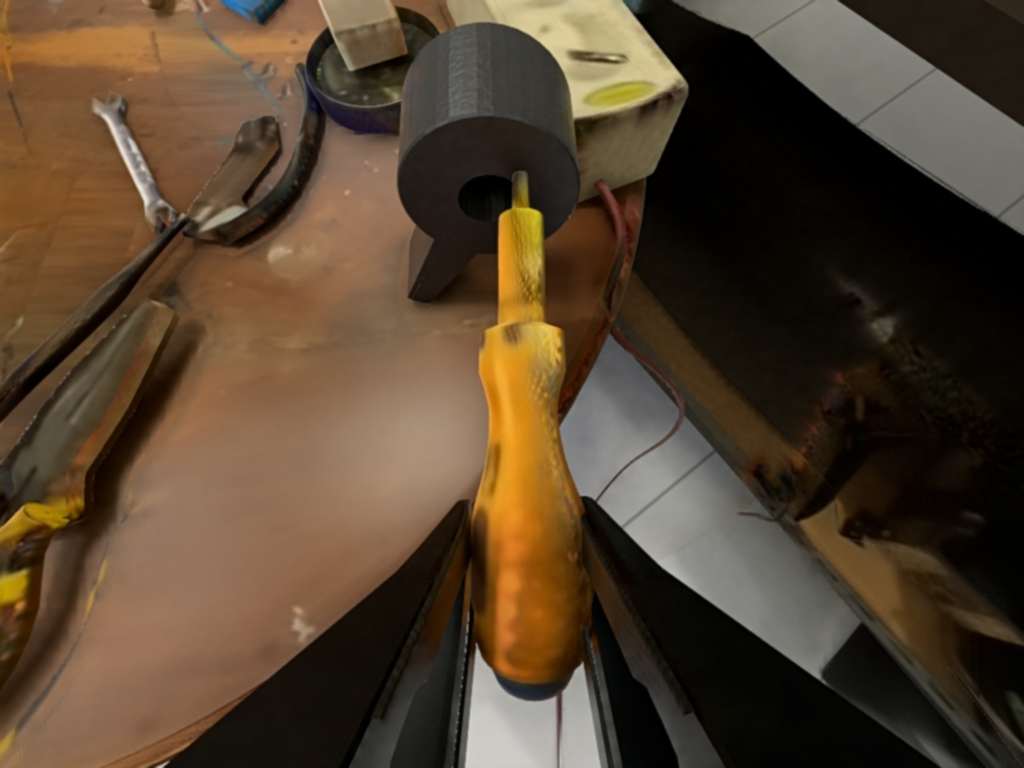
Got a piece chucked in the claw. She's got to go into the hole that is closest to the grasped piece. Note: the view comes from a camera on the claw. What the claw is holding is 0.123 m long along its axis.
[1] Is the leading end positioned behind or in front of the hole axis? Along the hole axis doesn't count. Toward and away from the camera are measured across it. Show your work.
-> Leading end at [520, 175], hole at [489, 200]
Gap along the axis ≈ 0.7 mm
Pushed straight in, it lands at [520, 173]
Its miss has a component of 26.2 px toward the viewer
Scale that way ≈ 2.96 px/mm
Offset = 26.2 / 2.96 = 8.9 mm
Answer: in front
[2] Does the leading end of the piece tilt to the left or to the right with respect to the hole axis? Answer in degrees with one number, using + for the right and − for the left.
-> 1
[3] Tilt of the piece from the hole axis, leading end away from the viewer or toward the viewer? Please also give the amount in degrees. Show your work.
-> If it were straight, the piece would be seen about 45° from end-on
It's seen about 59° from end-on
Its tail end leans 59 - 45 = 14° away from the viewer, so its leading end points toward the viewer
Answer: toward, 14 degrees
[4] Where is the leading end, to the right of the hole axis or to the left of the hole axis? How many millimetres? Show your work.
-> Leading end at [520, 175], hole at [489, 200]
Gap along the axis ≈ 0.7 mm
Pushed straight in, it lands at [520, 173]
Its miss has a component of 31.3 px to the right
Scale that way ≈ 3.77 px/mm
Offset = 31.3 / 3.77 = 8.3 mm
Answer: right, 8.3 mm
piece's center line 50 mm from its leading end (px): [523, 372]
